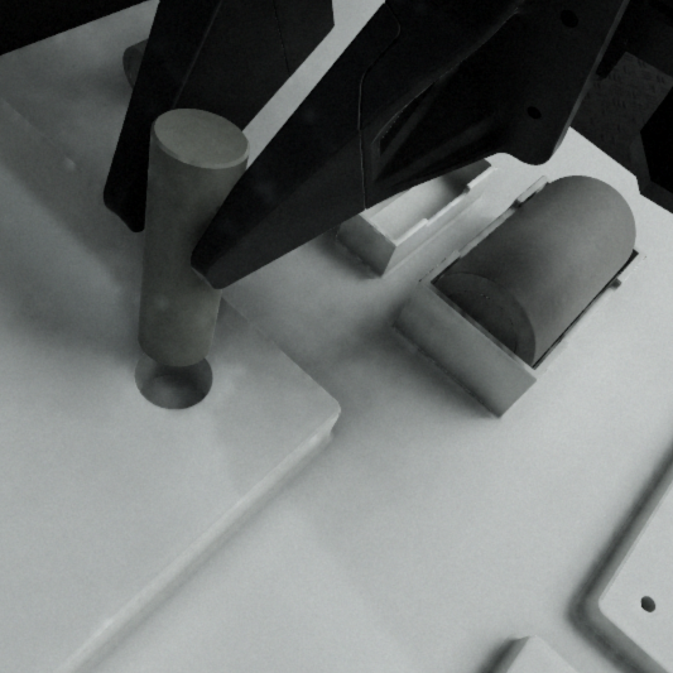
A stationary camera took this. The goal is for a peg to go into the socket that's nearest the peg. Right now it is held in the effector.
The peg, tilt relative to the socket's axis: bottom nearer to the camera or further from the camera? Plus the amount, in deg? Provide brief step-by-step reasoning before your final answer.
If it were straight, the peg would be seen about 34° from end-on
It's seen about 43° from end-on
Its rear end leans 43 - 34 = 9° further from the camera, so its bottom points nearer to the camera
=> Nearer, 9°
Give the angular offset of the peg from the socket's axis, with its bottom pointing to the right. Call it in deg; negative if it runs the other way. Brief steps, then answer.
Bottom at (174, 340)
30 mm back along its center line: (189, 231)
If it were straight, that would be at (179, 247)
The difference has a component of 8.4 px to the right
At about 5.53 px/mm, that's 8.4 / 5.53 = 1.5 mm
Its rear end leans asin(1.5 / 30) = 3° that way, so its bottom points to the left
=> -3
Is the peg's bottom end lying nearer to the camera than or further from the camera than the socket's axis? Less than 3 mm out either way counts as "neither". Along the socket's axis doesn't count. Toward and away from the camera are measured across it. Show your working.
Bottom at (174, 340), socket at (174, 375)
Gap along the axis ≈ 2.9 mm
Pushed straight in, it lands at (174, 347)
Its miss has a component of 28.1 px further from the camera
Scale that way ≈ 3.77 px/mm
Offset = 28.1 / 3.77 = 7.5 mm
=> Further
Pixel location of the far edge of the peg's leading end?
(176, 314)
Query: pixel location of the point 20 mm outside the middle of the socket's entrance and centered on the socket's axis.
(177, 322)
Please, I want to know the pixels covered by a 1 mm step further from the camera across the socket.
3.9
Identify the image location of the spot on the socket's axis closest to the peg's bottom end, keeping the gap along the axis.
(174, 368)
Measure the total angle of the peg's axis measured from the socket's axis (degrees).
9°
